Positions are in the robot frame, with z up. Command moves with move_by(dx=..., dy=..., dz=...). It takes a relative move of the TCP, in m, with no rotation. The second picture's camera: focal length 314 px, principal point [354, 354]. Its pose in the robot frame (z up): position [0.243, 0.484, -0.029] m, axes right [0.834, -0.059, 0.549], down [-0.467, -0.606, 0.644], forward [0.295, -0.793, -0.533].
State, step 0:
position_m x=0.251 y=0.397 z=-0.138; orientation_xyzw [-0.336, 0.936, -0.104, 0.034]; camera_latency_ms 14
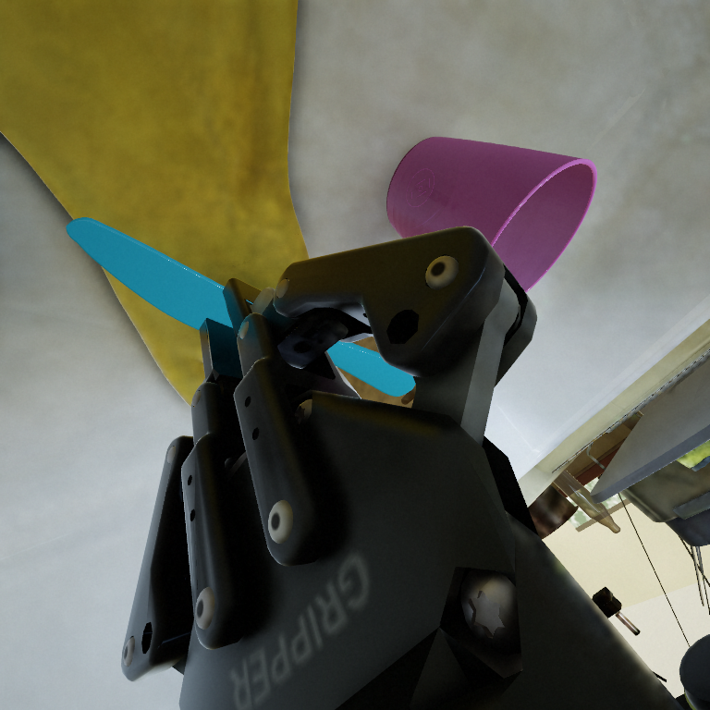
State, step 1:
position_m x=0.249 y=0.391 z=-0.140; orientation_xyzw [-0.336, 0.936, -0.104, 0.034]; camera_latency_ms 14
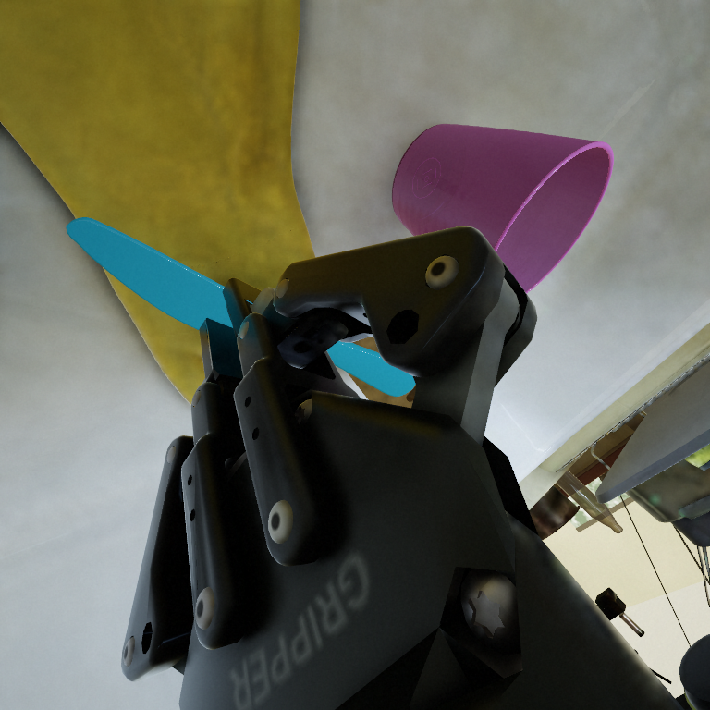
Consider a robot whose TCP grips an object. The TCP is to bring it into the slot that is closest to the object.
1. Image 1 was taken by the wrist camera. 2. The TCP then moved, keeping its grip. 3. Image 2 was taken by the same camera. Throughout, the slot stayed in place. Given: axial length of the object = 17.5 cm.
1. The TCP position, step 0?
x=0.251 y=0.397 z=-0.138

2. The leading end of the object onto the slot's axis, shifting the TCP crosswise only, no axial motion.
move_by(dx=0.000, dy=0.000, dz=0.000)

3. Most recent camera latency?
14 ms
